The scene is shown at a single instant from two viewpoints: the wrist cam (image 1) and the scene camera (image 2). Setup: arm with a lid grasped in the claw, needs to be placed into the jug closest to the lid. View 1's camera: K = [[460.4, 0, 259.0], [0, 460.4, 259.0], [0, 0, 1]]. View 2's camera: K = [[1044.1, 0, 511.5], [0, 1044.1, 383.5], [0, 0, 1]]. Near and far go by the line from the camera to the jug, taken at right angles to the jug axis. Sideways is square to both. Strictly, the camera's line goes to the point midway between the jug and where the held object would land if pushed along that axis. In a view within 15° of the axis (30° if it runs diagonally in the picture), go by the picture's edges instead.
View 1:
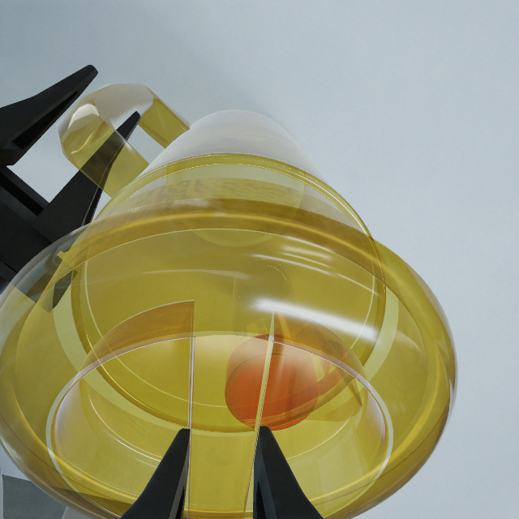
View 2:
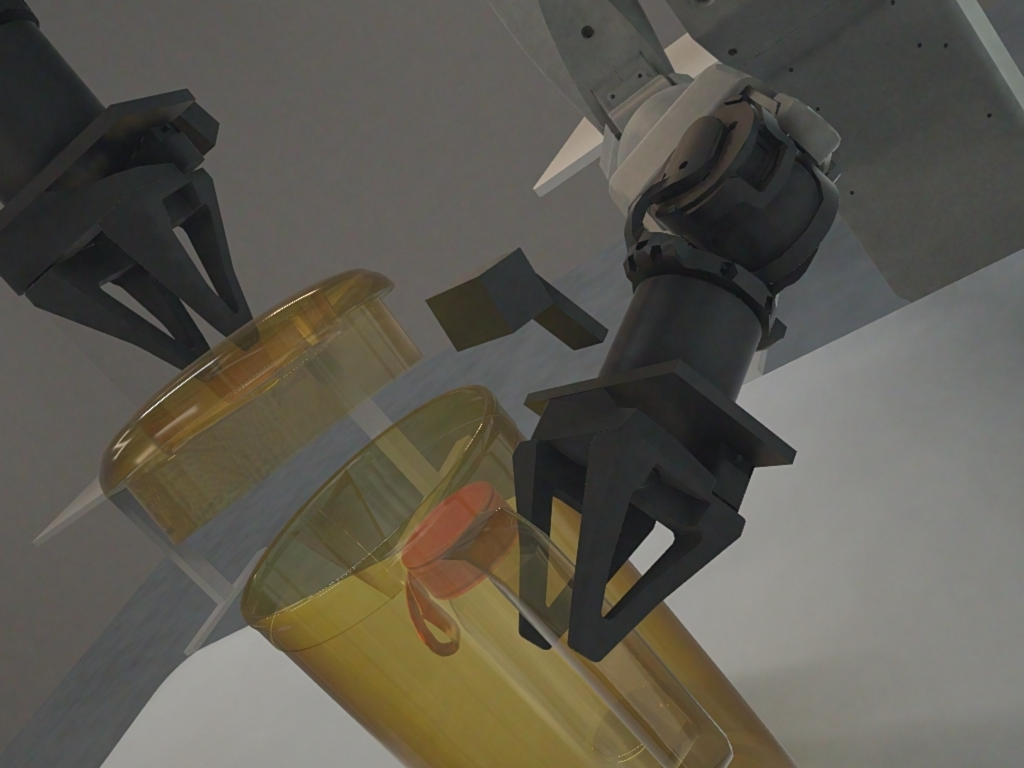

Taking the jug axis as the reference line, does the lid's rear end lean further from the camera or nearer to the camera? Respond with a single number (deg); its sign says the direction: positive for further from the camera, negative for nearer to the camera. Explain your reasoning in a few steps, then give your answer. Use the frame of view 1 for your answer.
Leading end at [228, 333]
50 mm back along its center line: [222, 449]
If it were straight, that would be at [223, 426]
The difference has a component of 24.6 px further from the camera
At about 2.57 px/mm, that's 24.6 / 2.57 = 9.6 mm
Its rear end leans asin(9.6 / 50) = 11° that way, so its leading end points nearer to the camera
Answer: 11
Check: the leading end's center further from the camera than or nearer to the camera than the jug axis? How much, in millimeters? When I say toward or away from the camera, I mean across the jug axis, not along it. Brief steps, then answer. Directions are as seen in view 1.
View 1: leading end at [228, 333], jug at [230, 313]
View 2: leading end at [302, 448], jug at [363, 494]
Let g be the gap along the axis, d the offset away from view 1's camera, and s the offset to the right in view 1
s ≈ -0.5 mm
In view 1 it looks 8.0 mm out along the axis: 0.5 g + 0.87 d = 8.0
In view 2 it looks 33.0 mm out along the axis: 0.97 g + 0.22 d + 0.12 s = 33.0
Solving: g = 36.8 mm, d = -11.9 mm
Answer: Nearer, 11.9 mm
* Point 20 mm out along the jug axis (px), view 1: [229, 336]
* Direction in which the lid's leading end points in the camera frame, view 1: [-0.02, -0.56, 0.83]
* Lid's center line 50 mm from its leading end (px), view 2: [231, 356]
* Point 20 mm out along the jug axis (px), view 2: [334, 463]
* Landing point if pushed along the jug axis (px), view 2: [359, 507]
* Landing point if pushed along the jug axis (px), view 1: [230, 290]
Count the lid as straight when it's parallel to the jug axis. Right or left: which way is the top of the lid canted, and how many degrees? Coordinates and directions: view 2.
Right, 5 degrees
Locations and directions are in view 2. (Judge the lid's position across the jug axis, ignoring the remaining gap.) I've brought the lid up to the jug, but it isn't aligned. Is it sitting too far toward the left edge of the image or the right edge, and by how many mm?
The left edge, 5.4 mm
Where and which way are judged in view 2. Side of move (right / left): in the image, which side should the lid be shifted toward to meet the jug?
Right
